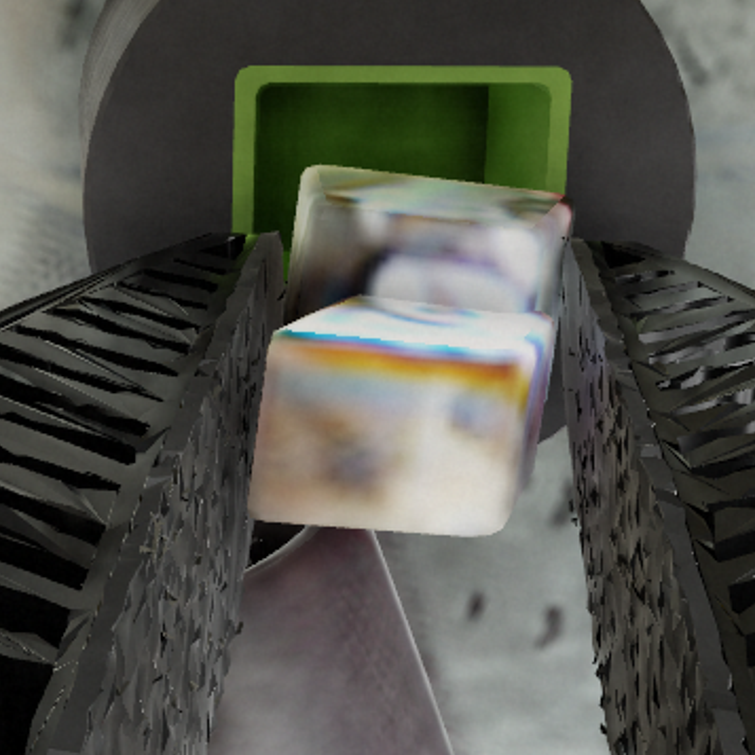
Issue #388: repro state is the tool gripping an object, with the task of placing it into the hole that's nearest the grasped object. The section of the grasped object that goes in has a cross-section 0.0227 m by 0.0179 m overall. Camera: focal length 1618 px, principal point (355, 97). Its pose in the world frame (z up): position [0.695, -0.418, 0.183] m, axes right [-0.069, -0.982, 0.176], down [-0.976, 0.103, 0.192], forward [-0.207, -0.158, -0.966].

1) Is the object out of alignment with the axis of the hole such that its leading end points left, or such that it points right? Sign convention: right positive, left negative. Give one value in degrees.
5

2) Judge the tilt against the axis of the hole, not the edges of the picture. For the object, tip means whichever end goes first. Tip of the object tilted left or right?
Right

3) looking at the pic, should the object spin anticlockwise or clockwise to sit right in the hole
anticlockwise

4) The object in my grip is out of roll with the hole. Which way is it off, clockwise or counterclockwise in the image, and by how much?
Clockwise, by 6°.

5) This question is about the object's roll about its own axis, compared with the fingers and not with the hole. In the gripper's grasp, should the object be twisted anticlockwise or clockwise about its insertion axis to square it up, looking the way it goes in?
Anticlockwise

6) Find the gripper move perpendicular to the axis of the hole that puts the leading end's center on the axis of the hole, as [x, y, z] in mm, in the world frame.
[5.8, 0.5, 0.0]

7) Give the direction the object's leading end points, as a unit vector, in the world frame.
[-0.09, -0.08, -0.99]

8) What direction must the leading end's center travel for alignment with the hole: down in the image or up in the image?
up

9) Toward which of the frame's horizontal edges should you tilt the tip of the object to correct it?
Toward the top edge

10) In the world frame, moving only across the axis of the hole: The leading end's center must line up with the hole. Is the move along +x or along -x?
+x
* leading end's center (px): (423, 283)
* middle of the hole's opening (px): (401, 201)
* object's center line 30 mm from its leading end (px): (486, 392)
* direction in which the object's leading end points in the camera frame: [-0.09, -0.11, 0.99]
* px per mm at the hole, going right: 11.7
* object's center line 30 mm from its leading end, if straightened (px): (525, 426)
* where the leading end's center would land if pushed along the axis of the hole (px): (411, 266)
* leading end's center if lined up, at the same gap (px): (413, 216)
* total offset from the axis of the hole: 5.8 mm
